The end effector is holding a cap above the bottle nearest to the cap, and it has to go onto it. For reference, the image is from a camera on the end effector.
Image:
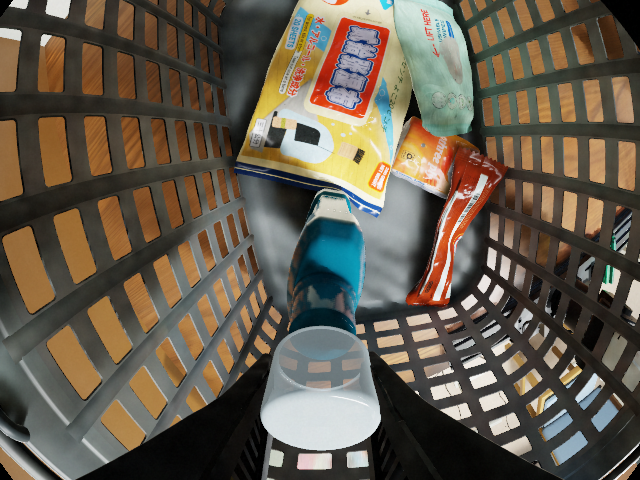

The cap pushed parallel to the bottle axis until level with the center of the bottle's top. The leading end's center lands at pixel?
(322, 340)
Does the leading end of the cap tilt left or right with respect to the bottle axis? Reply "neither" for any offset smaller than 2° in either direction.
neither
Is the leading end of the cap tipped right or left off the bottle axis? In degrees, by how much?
left, 1°
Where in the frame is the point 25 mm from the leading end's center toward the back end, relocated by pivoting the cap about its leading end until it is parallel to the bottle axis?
(318, 421)
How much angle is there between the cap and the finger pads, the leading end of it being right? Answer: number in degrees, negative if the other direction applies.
1
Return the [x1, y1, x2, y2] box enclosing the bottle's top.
[288, 310, 356, 361]
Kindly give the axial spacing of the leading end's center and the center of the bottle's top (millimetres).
12 mm
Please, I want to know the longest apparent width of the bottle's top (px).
68 px
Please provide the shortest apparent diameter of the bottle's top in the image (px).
51 px
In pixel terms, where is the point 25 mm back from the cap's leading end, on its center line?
(320, 421)
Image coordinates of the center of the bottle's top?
(322, 337)
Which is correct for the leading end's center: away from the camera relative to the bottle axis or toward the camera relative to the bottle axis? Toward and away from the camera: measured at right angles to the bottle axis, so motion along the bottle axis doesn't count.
away
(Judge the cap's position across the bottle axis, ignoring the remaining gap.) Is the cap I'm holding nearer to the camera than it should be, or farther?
It's farther than it should be.
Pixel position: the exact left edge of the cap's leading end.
(274, 359)
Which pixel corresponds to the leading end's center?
(321, 361)
